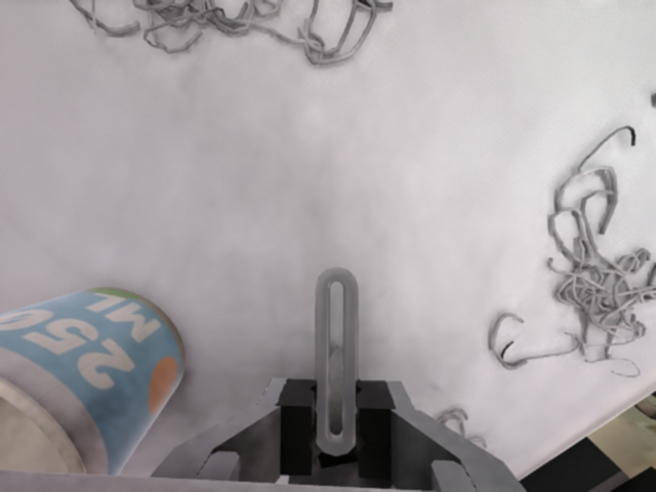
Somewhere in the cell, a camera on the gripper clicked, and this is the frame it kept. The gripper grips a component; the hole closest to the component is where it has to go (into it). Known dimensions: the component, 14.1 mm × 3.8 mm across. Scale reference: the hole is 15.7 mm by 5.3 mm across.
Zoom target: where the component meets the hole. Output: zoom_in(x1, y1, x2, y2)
zoom_in(230, 242, 480, 492)
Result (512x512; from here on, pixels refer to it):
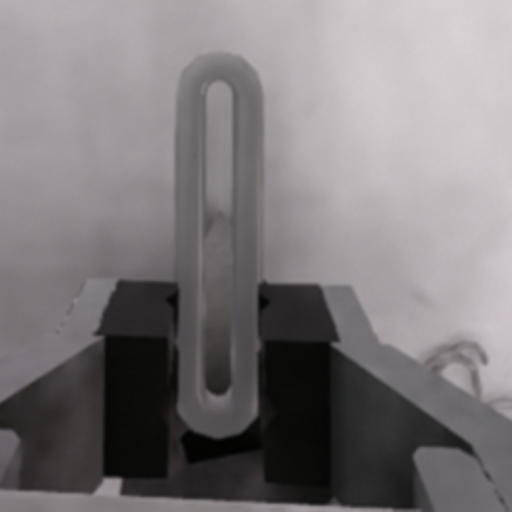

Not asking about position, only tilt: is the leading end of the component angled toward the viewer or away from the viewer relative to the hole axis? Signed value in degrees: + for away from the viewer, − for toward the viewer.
-9

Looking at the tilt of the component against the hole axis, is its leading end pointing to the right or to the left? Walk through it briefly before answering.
Leading end at (217, 433)
50 mm back along its center line: (219, 112)
If it were straight, that would be at (119, 150)
The difference has a component of 111.7 px to the right
At about 6.7 px/mm, that's 111.7 / 6.7 = 16.7 mm
Its rear end leans asin(16.7 / 50) = 20° that way, so its leading end points to the left
Final answer: Left

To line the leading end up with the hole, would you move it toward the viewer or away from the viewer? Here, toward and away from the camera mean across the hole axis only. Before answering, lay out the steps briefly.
Leading end at (217, 433), hole at (225, 438)
Gap along the axis ≈ 3.2 mm
Pushed straight in, it lands at (223, 449)
Its miss has a component of 8.0 px toward the viewer
Scale that way ≈ 6.14 px/mm
Offset = 8.0 / 6.14 = 1.3 mm
Final answer: Away

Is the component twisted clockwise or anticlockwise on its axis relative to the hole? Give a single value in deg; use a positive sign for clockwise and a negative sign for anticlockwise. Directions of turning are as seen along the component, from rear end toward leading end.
-1

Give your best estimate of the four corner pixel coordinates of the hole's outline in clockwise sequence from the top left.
(180, 431), (271, 412), (274, 446), (178, 466)

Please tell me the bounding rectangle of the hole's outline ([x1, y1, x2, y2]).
[178, 412, 274, 466]

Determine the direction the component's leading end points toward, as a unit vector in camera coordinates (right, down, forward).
[-0.01, 1.00, -0.05]

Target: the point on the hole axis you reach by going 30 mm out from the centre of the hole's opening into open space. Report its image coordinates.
(171, 282)

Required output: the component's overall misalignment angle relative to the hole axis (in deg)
22°
